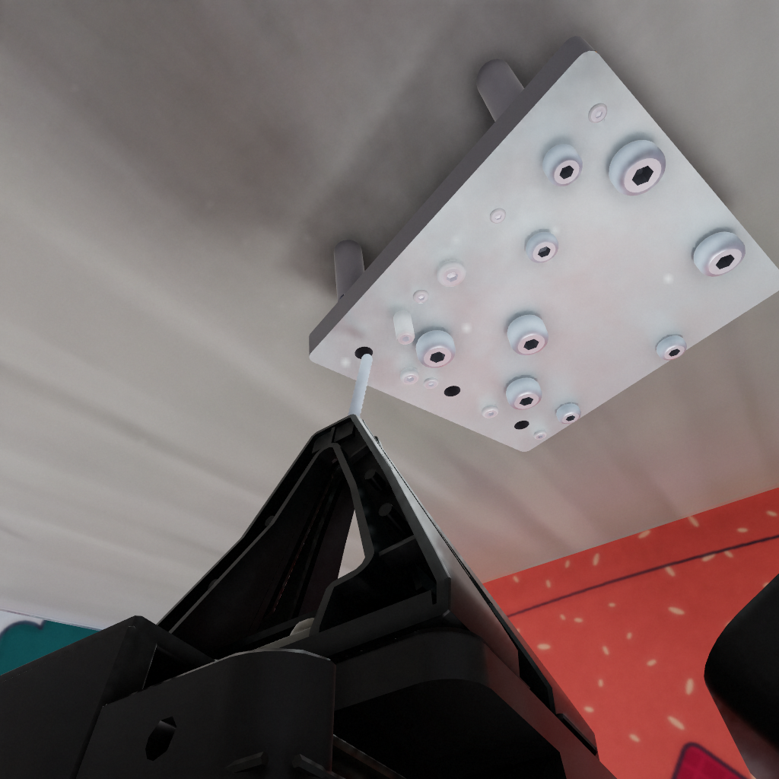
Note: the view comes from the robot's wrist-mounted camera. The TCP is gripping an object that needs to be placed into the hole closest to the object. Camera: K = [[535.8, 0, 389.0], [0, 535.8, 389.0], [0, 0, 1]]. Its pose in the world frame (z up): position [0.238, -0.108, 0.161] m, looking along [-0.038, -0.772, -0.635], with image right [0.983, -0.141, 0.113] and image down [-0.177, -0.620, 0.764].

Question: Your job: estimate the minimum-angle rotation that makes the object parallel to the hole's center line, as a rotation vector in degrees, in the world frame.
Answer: [10, 12, 0]
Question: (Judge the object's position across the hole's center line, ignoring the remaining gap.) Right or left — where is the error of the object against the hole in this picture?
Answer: Right
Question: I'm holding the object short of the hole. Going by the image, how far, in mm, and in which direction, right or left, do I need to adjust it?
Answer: 1 mm, left
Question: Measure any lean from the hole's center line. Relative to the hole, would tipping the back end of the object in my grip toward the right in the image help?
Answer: Yes
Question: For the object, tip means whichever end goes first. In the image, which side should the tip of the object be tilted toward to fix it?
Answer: Left
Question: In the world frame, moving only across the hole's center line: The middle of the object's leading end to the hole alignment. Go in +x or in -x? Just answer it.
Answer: -x
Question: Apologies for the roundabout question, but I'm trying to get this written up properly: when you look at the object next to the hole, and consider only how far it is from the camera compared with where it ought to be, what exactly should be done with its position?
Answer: Move it farther from the camera
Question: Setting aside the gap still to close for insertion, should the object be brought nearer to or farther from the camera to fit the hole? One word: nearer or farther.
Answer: farther
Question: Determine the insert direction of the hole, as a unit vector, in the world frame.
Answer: [0.00, 0.00, -1.00]
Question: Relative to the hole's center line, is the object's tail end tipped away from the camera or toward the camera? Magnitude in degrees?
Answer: toward, 9°
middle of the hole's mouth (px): [363, 353]
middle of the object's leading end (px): [367, 357]
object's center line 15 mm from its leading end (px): [359, 389]
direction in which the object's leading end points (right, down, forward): [0.12, -0.67, 0.74]
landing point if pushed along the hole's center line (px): [365, 338]
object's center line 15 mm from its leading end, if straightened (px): [371, 395]
